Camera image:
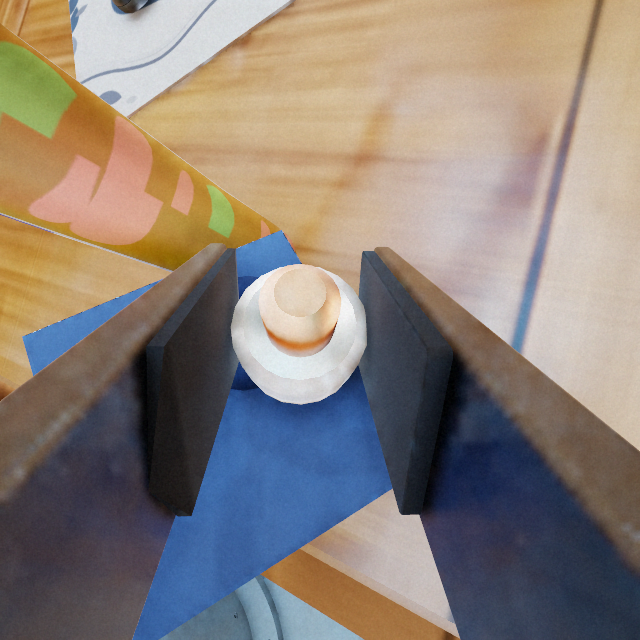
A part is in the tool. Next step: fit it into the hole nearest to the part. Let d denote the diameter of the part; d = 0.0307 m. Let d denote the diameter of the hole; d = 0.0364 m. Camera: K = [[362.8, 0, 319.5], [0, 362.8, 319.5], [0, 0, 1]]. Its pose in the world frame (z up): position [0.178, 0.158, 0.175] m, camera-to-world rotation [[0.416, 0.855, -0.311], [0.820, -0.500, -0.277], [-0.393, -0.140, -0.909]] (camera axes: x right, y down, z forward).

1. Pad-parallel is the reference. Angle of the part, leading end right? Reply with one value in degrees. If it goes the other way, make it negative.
0

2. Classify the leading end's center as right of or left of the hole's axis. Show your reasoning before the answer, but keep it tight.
Leading end at (300,345), hole at (245,329)
Gap along the axis ≈ 10.1 mm
Pushed straight in, it lands at (299,356)
Its miss has a component of 48.2 px right
Scale that way ≈ 3.38 px/mm
Offset = 48.2 / 3.38 = 14.3 mm
Final answer: Right

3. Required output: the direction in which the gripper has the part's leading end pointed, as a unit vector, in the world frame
[-0.03, -0.47, -0.88]

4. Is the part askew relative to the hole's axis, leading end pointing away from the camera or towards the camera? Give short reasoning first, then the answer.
Leading end at (300,345)
30 mm back along its center line: (300,305)
If it were straight, that would be at (302,298)
The difference has a component of 5.6 px towards the camera
At about 4.74 px/mm, that's 5.6 / 4.74 = 1.2 mm
Its back end leans asin(1.2 / 30) = 2° that way, so its leading end points away from the camera
Final answer: Away

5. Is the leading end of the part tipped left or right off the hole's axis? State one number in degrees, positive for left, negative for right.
-1

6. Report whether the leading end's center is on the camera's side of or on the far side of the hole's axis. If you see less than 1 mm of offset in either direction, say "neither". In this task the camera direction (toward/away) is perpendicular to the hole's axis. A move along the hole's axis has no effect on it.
Camera's side

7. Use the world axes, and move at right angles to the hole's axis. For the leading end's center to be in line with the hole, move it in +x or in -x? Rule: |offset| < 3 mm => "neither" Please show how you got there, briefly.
Move right ≈ -14.3 mm, along [0.21, 0.85, -0.48]
Move away from the camera ≈ 11.3 mm, along [-0.98, 0.18, -0.10]
x: -14.3 × 0.21 + 11.3 × -0.98 = -14.1 mm
Final answer: -x

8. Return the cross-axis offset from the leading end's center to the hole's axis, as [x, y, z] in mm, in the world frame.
[-14.1, -10.1, 5.7]
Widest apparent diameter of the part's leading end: 115 px
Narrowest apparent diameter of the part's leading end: 110 px
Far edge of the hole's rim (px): (237,276)
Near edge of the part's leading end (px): (312,403)
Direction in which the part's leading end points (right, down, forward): [-0.05, 0.33, 0.94]
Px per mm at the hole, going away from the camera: 3.1
